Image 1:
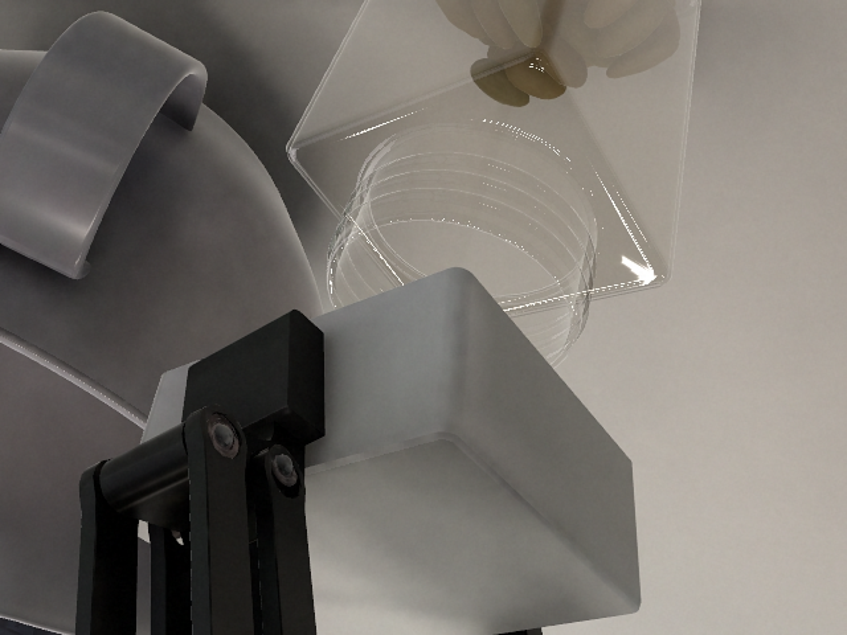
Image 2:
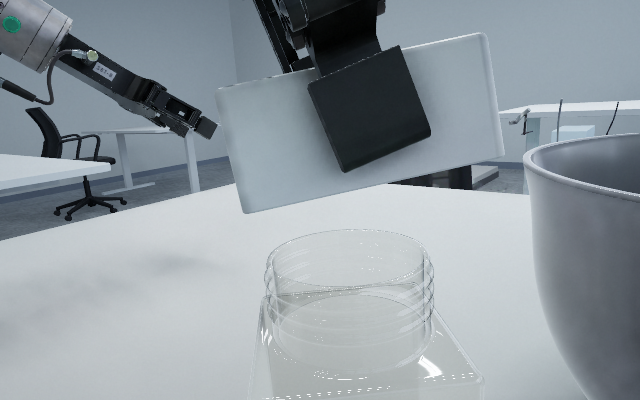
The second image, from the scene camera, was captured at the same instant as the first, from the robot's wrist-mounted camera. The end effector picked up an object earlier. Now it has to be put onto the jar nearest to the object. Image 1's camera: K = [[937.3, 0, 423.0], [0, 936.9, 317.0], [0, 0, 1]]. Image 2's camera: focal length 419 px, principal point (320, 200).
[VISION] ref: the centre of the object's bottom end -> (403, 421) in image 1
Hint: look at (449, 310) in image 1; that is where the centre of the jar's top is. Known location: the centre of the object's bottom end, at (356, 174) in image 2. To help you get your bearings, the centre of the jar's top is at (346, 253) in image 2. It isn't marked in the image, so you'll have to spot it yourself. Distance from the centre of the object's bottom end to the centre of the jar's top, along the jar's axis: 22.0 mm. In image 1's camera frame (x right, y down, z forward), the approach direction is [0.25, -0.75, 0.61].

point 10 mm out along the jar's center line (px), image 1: (435, 354)
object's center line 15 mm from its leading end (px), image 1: (393, 503)
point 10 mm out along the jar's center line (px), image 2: (345, 219)
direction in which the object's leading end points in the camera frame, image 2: [0.21, 0.97, 0.15]
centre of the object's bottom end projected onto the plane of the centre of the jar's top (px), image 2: (360, 250)
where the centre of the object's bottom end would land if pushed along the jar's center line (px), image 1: (435, 320)

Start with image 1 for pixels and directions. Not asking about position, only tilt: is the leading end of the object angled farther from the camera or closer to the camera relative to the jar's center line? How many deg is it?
2° farther

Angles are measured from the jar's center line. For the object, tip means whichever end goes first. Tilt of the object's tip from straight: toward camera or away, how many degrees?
Away, 2°

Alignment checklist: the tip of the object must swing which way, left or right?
right

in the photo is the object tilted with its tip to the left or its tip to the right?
left

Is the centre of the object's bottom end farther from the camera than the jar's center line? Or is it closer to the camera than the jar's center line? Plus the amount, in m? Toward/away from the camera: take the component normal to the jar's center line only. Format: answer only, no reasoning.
0.004 m farther

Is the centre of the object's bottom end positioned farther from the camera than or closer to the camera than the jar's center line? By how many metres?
0.004 m farther

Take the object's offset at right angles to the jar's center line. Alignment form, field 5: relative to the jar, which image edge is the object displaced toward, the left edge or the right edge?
Left edge

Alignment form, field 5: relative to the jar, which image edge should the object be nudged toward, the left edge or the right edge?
Right edge

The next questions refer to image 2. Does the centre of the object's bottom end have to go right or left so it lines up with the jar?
left

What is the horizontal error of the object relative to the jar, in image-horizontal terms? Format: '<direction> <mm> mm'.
right 4 mm
